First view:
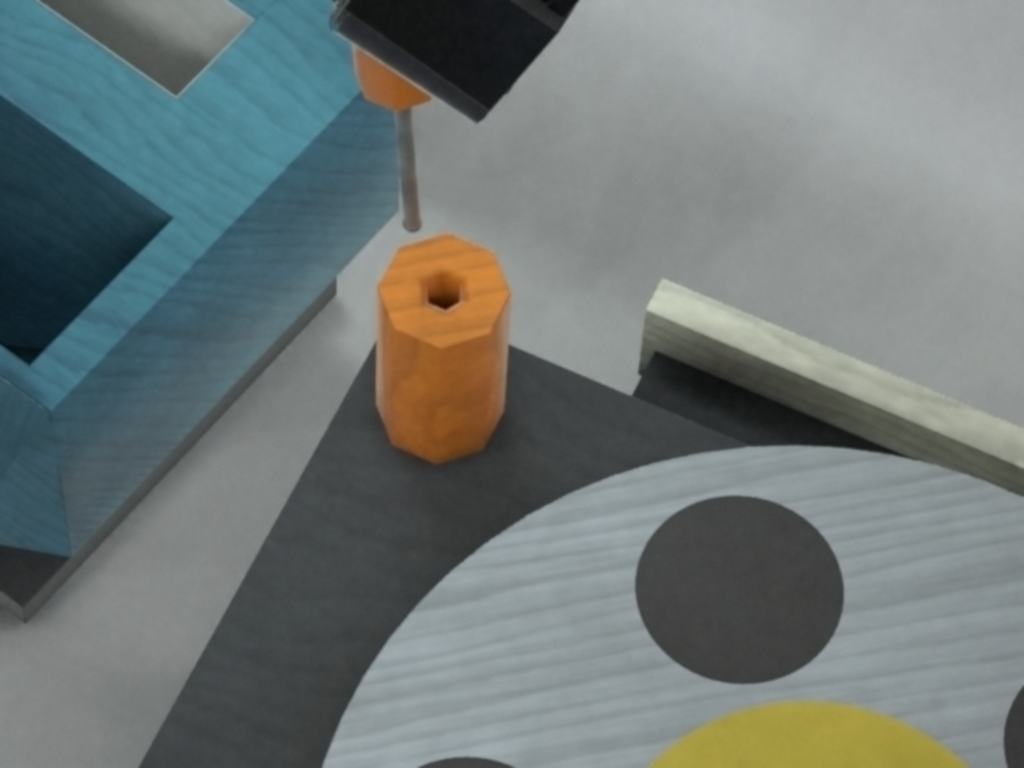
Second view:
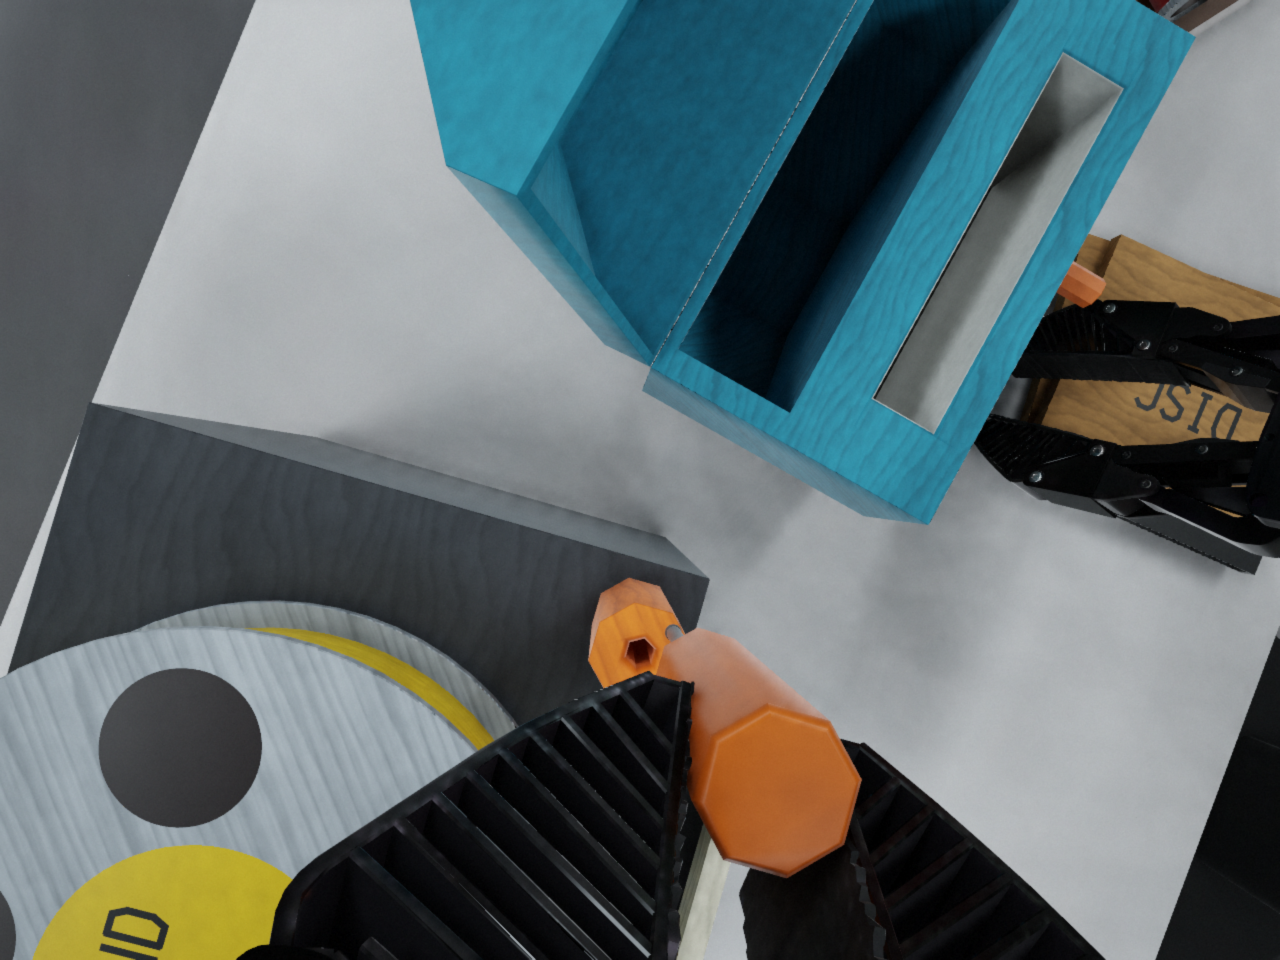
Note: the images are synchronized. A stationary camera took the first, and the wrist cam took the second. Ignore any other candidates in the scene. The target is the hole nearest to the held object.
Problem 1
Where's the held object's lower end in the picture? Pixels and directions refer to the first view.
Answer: [412, 228]

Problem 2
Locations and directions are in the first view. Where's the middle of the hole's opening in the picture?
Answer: [444, 289]

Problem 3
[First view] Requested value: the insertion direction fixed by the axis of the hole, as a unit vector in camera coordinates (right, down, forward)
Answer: [-0.03, 0.48, 0.88]

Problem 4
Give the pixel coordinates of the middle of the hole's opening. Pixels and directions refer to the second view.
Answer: [640, 654]

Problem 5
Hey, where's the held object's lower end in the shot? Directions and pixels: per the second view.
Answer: [672, 631]

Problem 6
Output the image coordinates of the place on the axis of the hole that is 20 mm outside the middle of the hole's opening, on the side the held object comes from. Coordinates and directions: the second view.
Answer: [645, 677]

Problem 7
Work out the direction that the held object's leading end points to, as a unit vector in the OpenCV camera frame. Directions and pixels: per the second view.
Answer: [-0.05, 0.06, 1.00]

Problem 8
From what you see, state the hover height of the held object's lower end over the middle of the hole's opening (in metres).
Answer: 0.0084 m

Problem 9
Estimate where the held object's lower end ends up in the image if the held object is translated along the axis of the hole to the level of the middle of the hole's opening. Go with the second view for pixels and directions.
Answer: [669, 624]

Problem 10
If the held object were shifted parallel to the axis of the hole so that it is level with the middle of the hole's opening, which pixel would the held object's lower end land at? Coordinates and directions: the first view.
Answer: [412, 252]

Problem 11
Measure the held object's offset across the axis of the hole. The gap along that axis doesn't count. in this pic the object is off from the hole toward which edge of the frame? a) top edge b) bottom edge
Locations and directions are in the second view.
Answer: a

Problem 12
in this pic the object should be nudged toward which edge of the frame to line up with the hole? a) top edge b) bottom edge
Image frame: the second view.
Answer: b

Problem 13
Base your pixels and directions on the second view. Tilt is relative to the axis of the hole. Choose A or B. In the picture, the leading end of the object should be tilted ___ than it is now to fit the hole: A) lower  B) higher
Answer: B

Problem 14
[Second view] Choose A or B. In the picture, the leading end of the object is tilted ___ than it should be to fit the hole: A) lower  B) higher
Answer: A

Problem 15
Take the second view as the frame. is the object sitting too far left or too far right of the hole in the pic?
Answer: too far right

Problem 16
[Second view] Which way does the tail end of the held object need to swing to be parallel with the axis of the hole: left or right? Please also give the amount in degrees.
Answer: 0°

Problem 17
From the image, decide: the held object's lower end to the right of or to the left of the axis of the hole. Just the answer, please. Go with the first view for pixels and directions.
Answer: left

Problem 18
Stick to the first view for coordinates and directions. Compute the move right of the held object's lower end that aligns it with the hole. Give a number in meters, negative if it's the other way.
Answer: 0.0058
